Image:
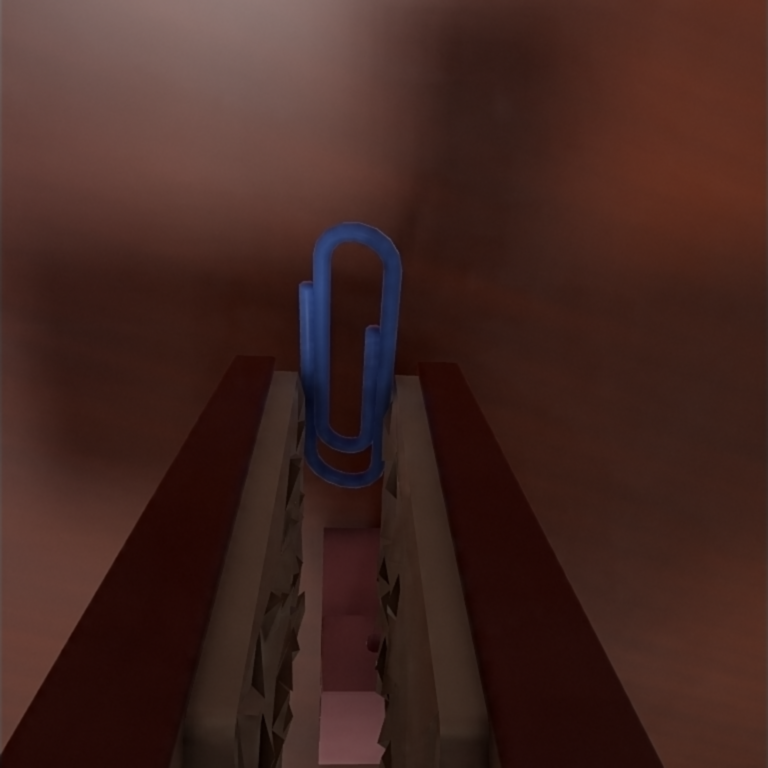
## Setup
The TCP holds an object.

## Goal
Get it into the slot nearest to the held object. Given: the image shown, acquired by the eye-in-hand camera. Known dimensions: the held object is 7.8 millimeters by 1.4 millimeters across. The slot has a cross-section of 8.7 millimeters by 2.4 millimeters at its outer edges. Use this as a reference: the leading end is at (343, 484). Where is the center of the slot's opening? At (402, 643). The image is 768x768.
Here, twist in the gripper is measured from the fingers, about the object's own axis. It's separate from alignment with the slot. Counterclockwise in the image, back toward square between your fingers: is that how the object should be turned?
Yes
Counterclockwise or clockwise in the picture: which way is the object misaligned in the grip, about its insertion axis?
clockwise
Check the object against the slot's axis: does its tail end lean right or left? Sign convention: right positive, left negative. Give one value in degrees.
-1
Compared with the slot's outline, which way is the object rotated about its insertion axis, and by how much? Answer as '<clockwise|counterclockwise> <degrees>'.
clockwise 15
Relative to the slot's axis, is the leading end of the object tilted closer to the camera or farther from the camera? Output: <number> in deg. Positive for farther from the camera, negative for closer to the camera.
-4
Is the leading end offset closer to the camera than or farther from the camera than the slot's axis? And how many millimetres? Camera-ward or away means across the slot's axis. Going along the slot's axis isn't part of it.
1 mm farther
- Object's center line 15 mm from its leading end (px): (346, 364)
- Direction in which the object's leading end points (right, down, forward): [-0.06, 0.73, 0.68]
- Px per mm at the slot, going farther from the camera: 7.9
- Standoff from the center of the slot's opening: 30 mm
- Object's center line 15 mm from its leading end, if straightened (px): (349, 374)
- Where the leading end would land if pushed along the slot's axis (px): (334, 629)
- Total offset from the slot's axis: 8 mm
